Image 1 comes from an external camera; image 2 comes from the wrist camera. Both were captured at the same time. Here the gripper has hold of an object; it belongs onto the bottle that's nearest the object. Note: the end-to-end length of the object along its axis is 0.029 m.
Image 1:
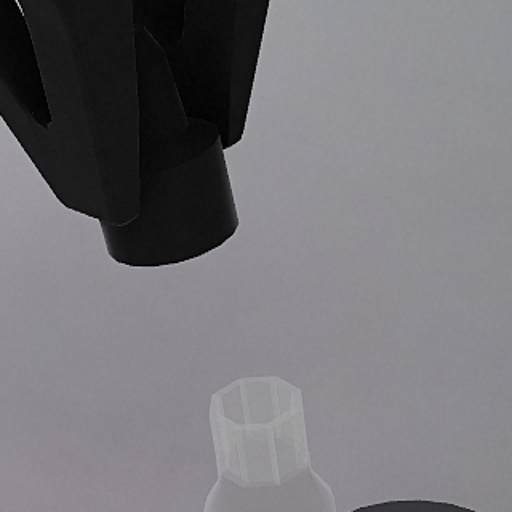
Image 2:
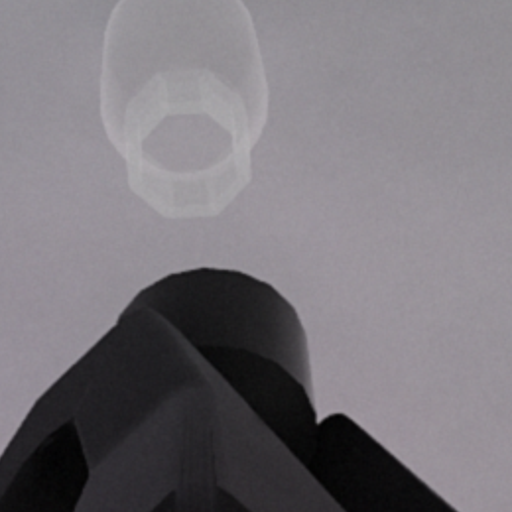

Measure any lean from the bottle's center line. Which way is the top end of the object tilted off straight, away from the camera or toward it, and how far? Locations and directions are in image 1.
Away from the camera, 2 degrees

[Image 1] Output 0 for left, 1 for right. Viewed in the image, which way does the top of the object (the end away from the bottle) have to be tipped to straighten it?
1

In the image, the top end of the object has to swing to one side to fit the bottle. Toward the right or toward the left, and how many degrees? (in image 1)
Toward the right, 5°

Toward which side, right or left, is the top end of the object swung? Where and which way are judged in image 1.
left

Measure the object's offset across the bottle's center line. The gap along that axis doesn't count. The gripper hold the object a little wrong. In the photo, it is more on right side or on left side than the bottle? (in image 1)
Left side
